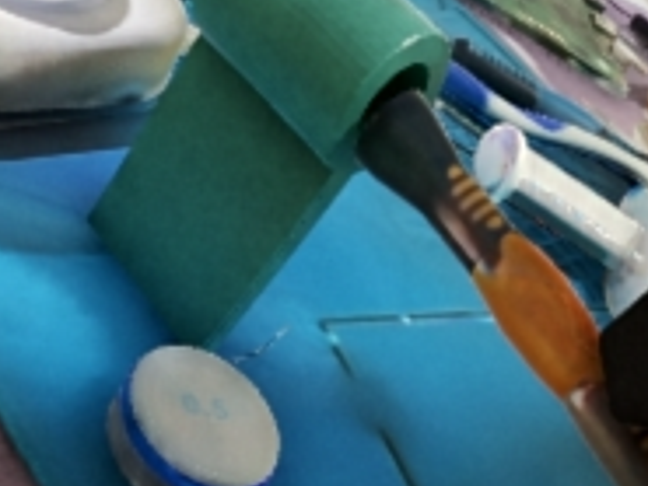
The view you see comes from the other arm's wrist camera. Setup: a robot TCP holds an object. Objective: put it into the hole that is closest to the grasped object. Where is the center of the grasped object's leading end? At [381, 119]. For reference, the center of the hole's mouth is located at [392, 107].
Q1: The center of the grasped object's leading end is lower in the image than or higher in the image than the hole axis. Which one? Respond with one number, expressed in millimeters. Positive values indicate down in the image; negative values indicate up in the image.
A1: 3.2

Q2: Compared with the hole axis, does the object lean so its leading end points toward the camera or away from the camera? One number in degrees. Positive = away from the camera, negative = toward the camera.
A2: -1
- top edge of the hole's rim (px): [427, 65]
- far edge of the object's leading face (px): [392, 130]
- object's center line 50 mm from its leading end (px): [551, 329]
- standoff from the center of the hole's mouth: 0.7 mm
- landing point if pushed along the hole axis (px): [379, 117]
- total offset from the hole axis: 3.6 mm
